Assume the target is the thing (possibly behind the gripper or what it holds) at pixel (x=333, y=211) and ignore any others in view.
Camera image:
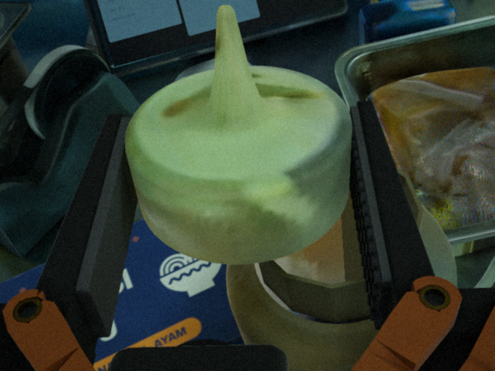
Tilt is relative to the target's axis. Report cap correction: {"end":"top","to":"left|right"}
{"end":"top","to":"left"}
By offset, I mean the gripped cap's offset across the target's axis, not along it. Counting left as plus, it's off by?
26.9 mm
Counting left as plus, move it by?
-26.9 mm
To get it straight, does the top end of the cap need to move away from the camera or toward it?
Toward
